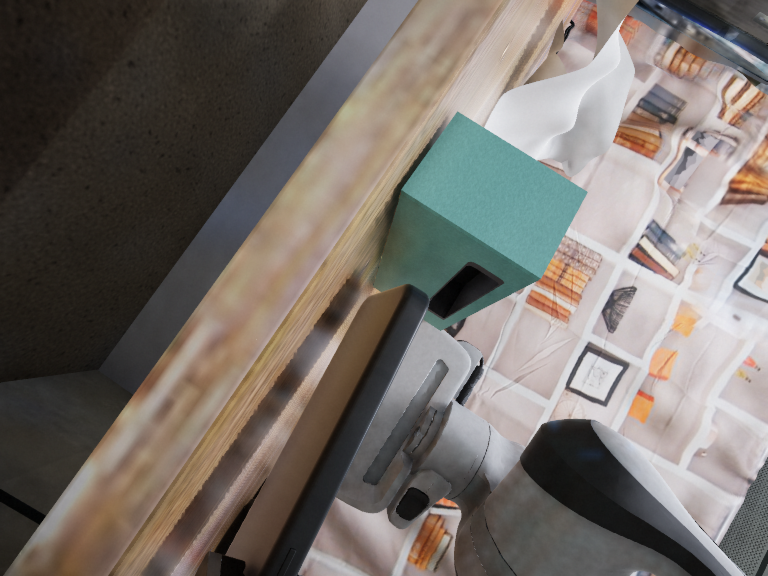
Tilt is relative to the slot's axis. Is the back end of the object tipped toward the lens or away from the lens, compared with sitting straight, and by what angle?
Away from the lens, 2°
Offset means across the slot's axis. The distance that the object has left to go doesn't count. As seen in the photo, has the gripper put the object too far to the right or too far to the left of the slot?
It has put it too far to the left.
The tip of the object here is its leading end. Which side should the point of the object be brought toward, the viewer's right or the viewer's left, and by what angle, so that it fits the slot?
The viewer's right, 5°
